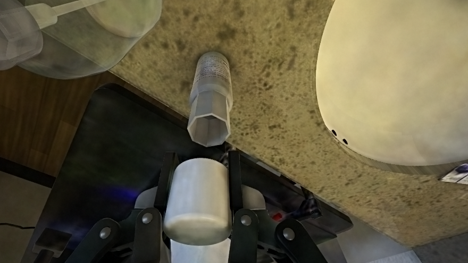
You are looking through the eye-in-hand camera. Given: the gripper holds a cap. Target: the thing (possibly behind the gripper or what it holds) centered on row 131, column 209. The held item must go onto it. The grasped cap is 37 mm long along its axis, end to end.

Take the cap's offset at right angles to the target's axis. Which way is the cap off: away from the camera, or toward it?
away

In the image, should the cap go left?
No

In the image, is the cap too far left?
Yes

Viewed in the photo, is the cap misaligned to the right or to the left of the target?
Left
